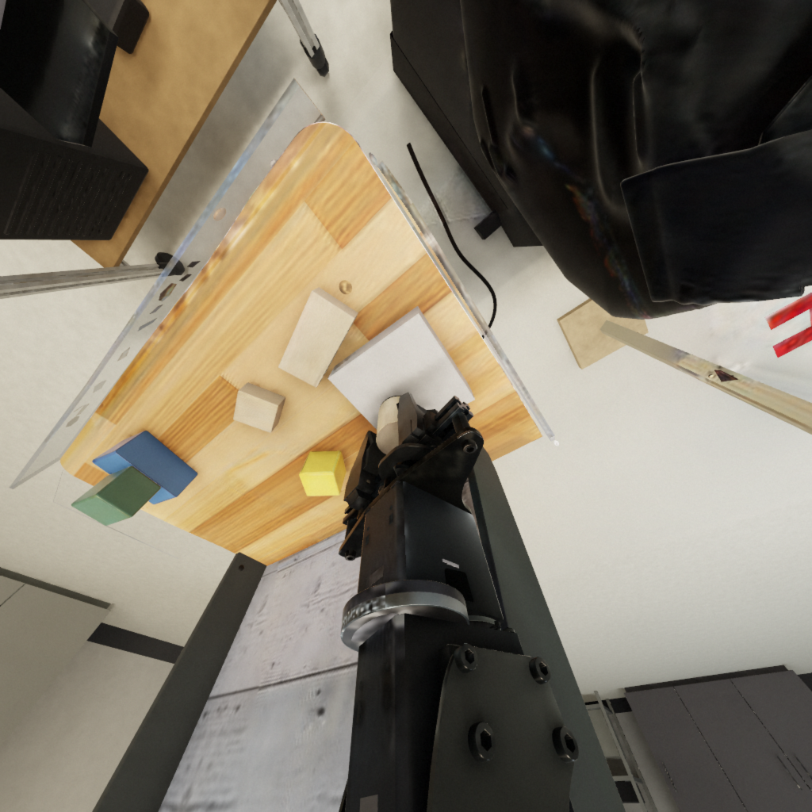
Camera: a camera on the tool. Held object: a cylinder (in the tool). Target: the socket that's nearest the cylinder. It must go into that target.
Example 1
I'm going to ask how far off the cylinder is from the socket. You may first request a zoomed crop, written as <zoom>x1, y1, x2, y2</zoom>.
<zoom>350, 350, 450, 450</zoom>
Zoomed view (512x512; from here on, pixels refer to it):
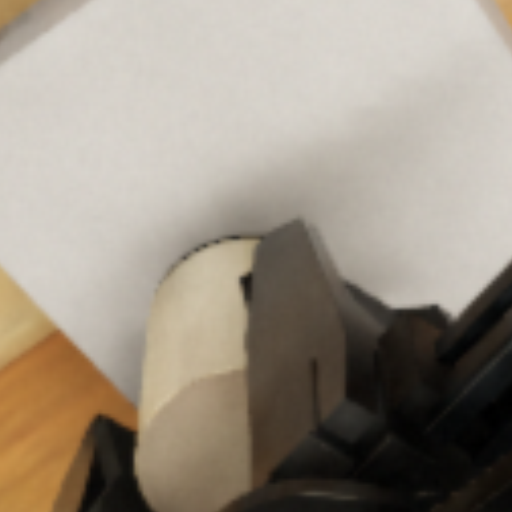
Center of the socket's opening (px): (254, 324)
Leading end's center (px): (252, 328)
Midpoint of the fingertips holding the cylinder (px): (242, 376)
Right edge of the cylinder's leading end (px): (356, 331)
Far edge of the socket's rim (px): (249, 407)
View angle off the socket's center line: 34 deg
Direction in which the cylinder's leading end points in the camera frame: [-0.04, -0.52, 0.85]
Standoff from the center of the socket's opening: 5.6 mm
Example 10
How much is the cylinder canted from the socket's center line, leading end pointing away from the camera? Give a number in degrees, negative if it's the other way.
1
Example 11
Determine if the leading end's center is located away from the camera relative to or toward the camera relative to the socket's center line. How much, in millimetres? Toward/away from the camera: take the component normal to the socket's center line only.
Toward, 3.1 mm
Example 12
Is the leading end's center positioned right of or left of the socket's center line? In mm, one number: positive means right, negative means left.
-0.2
